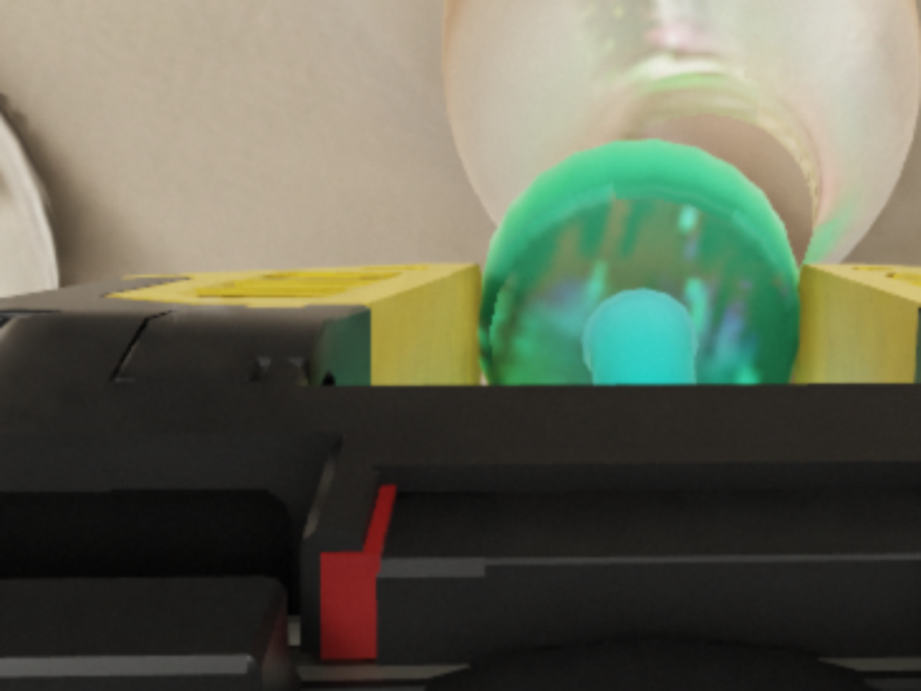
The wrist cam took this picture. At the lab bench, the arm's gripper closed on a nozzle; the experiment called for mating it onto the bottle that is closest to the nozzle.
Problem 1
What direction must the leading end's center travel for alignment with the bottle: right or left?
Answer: Right
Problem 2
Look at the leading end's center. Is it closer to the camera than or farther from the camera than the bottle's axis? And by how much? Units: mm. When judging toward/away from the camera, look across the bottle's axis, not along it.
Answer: Farther, 1.7 mm
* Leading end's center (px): (640, 285)
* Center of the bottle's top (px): (703, 220)
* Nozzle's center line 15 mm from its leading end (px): (640, 352)
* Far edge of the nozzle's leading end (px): (654, 428)
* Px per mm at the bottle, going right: 9.3
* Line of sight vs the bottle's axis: 23°
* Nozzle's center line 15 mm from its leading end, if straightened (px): (643, 352)
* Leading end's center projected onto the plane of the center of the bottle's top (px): (638, 242)
